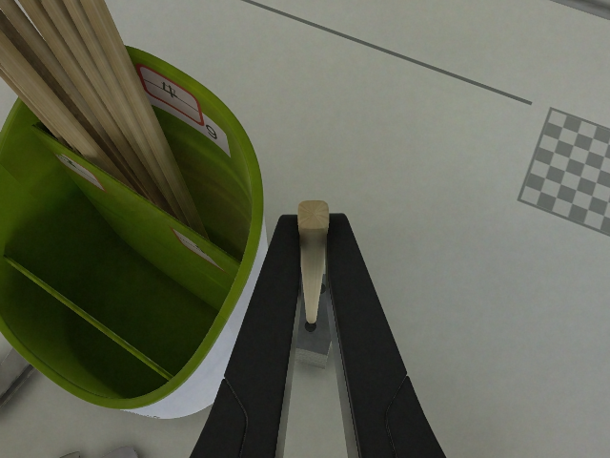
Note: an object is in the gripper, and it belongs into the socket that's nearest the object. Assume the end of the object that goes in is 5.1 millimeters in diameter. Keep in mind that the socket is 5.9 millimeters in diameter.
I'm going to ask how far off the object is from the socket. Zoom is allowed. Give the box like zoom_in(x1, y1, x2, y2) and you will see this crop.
zoom_in(270, 270, 370, 370)
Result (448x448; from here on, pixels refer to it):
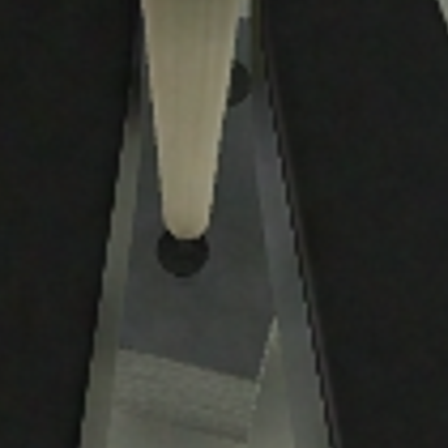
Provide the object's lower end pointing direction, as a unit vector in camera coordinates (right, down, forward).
[0.01, 0.24, 0.97]
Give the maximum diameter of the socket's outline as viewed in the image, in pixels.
53
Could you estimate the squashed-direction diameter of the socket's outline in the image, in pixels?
52
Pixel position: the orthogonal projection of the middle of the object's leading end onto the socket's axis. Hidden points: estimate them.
[182, 241]
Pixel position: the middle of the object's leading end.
[186, 217]
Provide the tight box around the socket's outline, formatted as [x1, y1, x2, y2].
[156, 224, 208, 276]
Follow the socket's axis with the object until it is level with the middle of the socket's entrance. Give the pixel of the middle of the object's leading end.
[186, 226]
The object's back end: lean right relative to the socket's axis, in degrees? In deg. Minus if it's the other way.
-0.6
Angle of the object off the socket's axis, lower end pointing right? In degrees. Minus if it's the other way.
+0.6
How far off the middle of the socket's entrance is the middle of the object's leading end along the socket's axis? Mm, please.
Can't tell exactly when looking along the axis: about 0 to 22 mm. A look from the side would help.
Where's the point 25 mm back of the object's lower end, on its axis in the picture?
[187, 193]
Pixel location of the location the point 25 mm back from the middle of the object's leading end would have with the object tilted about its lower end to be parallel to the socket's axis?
[189, 162]
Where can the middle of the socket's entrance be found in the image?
[182, 250]
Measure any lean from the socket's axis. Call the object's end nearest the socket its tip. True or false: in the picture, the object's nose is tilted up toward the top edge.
True
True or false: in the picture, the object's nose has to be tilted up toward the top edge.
False
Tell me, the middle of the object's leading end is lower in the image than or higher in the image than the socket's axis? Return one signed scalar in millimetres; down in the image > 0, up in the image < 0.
-2.8
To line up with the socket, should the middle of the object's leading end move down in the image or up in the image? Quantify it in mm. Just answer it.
2.8 mm down
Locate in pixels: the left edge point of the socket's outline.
[156, 250]
